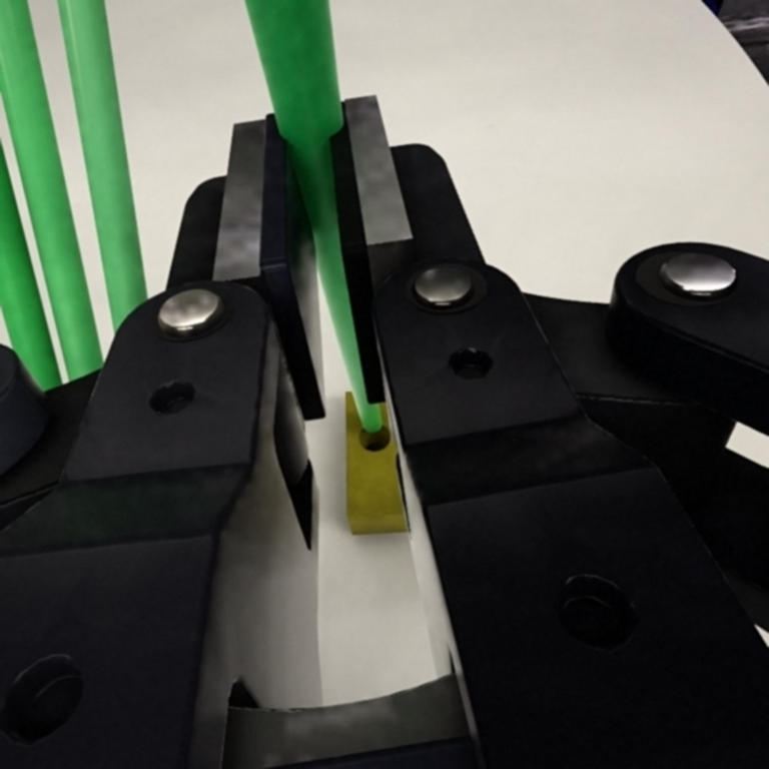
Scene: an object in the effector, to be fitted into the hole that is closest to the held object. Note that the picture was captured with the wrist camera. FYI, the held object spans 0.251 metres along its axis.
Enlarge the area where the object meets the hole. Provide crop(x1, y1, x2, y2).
crop(300, 360, 410, 470)
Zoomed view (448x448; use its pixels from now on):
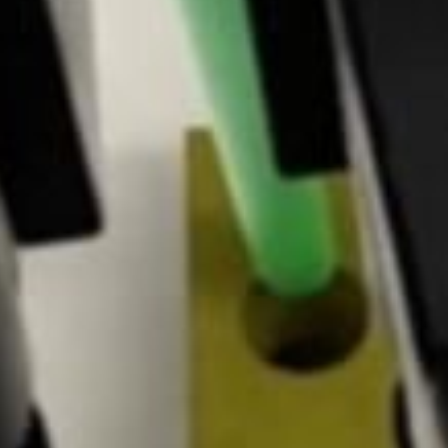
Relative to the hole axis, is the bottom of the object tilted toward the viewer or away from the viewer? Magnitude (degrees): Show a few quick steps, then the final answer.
If it were straight, the object would be seen about 27° from end-on
It's seen about 12° from end-on
Its top leans 27 - 12 = 15° toward the viewer, so its bottom points away from the viewer
So: 15° away
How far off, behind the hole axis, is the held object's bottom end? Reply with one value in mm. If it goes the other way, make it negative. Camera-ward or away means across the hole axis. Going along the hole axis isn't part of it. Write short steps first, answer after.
Bottom at (295, 258), hole at (304, 315)
Gap along the axis ≈ 5.0 mm
Pushed straight in, it lands at (298, 280)
Its miss has a component of 35.9 px away from the viewer
Scale that way ≈ 8.88 px/mm
Offset = 35.9 / 8.88 = 4.0 mm
So: 4.0
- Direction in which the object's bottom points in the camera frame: [0.02, 0.26, 0.97]
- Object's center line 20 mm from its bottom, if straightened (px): (282, 161)
